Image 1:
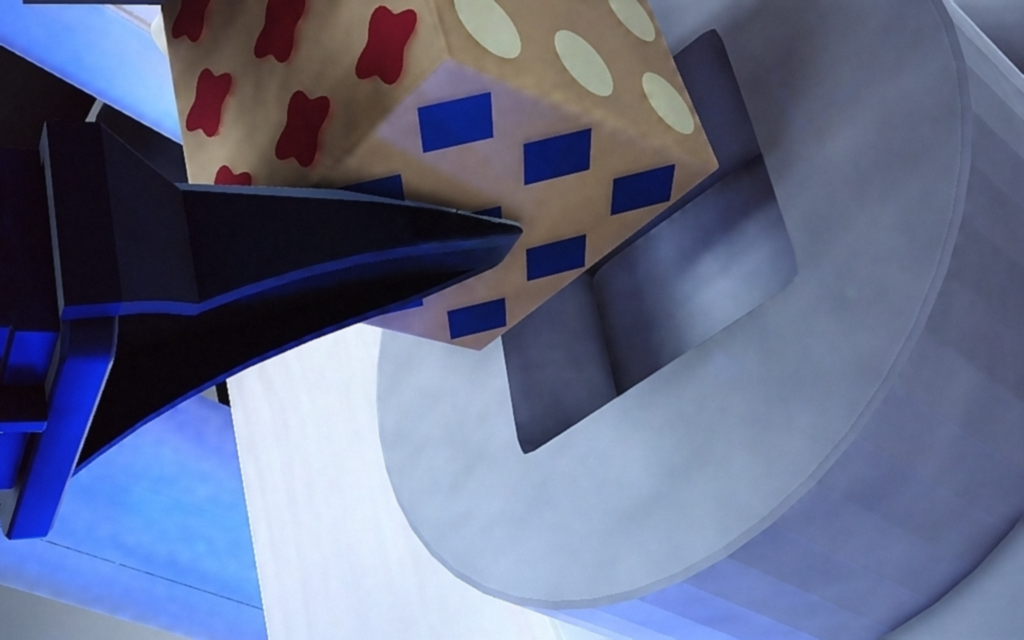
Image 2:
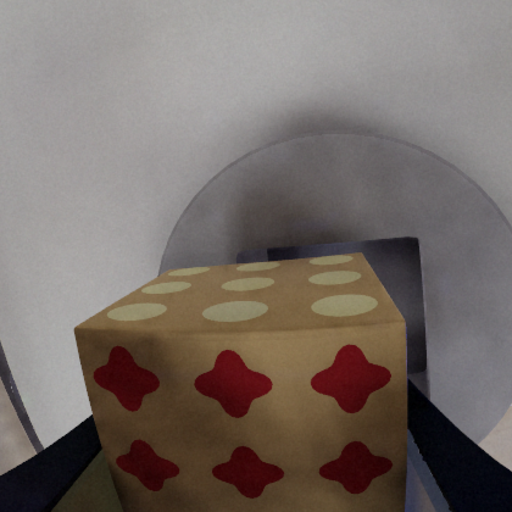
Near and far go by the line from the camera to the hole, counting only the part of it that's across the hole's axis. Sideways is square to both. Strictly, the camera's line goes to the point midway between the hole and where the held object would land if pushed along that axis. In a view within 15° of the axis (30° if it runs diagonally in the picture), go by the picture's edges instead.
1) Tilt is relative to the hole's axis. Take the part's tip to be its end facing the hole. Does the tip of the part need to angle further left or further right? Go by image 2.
Further right

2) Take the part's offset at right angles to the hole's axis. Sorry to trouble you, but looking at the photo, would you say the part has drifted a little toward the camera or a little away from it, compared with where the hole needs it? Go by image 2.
away

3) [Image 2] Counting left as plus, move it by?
-12.2 mm

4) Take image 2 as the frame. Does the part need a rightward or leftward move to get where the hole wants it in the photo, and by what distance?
Rightward, 12.2 mm

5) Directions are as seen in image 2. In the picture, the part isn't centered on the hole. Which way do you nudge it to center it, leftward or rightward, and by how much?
Rightward, 12.2 mm
